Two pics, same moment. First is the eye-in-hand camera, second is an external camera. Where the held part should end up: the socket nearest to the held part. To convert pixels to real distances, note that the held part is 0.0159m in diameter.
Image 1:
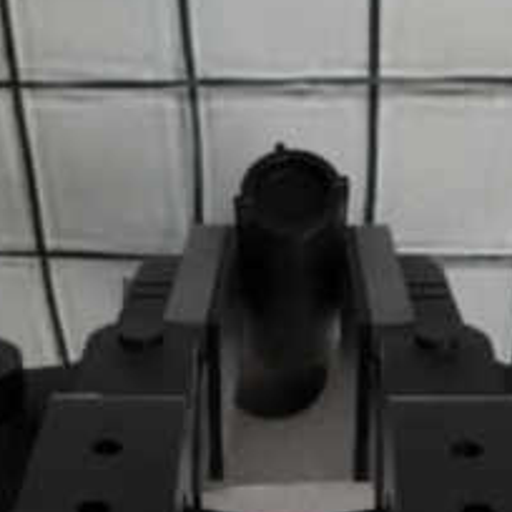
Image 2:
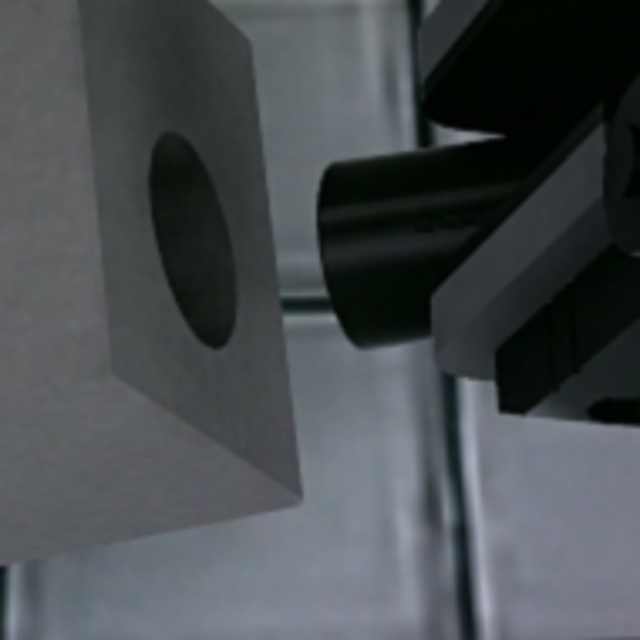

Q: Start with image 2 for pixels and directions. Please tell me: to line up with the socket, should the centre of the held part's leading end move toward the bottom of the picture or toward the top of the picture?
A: up
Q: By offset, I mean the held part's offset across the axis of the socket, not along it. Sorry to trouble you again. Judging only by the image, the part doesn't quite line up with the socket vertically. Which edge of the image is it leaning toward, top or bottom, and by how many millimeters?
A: Bottom, 4.2 mm
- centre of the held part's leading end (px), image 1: (291, 328)
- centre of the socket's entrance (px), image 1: (274, 369)
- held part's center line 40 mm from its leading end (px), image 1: (291, 197)
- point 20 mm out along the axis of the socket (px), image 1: (264, 320)
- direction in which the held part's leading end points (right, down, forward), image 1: [0.02, 0.68, 0.73]
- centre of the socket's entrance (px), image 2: (194, 239)
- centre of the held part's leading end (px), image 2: (348, 256)
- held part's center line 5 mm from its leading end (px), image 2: (406, 247)
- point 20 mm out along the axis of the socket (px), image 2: (420, 186)
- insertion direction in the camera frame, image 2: [-0.90, 0.23, 0.37]
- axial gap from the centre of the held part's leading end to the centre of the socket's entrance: 12.6 mm
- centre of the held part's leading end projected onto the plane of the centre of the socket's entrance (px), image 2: (206, 289)
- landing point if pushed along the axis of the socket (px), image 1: (296, 358)
